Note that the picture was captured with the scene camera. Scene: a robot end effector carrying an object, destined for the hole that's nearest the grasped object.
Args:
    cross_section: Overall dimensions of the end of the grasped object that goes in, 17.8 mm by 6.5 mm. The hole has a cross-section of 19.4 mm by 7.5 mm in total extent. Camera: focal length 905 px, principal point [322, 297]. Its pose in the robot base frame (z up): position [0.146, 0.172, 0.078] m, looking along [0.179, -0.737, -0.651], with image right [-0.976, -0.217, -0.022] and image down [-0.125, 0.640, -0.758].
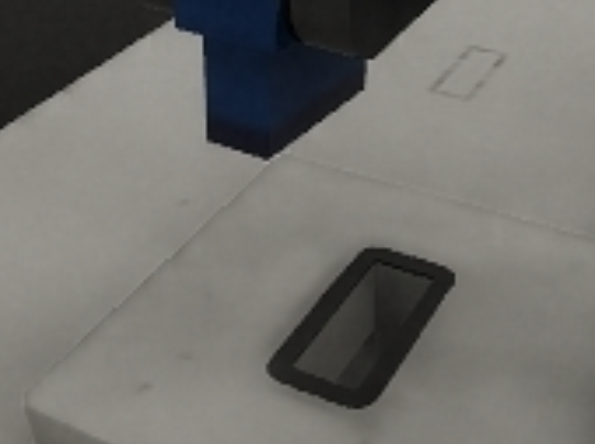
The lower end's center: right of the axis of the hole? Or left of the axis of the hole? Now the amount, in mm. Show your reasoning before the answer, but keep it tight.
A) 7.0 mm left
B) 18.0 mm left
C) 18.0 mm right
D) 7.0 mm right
Lower end at [290, 113], hole at [366, 319]
Gap along the axis ≈ 21.4 mm
Pushed straight in, it lands at [299, 289]
Its miss has a component of 66.2 px left
Scale that way ≈ 9.43 px/mm
Offset = 66.2 / 9.43 = 7.0 mm
Final answer: A

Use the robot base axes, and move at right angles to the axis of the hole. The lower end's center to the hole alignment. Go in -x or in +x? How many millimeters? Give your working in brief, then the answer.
Move right ≈ 7.0 mm, along [-0.98, -0.22, 0.00]
Move away from the camera ≈ -5.0 mm, along [0.22, -0.98, 0.00]
x: 7.0 × -0.98 + -5.0 × 0.22 = -8.0 mm
Final answer: -x, 8.0 mm

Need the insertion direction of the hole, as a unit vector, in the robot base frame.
[0.00, 0.00, -1.00]

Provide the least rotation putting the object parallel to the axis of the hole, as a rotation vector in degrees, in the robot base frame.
[-4, 2, 0]

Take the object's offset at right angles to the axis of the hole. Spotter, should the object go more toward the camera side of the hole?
Yes

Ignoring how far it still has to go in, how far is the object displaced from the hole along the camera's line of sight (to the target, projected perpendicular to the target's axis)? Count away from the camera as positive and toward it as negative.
+5.0 mm

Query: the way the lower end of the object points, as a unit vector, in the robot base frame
[0.04, 0.08, -1.00]

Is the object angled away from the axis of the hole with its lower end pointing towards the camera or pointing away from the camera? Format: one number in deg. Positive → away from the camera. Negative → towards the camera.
-4

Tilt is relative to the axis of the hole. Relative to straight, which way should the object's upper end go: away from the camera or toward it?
Its upper end should go toward the camera.

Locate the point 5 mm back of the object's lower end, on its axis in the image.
[291, 61]

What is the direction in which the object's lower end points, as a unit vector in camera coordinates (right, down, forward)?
[-0.04, 0.80, 0.60]

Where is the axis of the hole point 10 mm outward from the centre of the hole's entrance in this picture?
[367, 242]
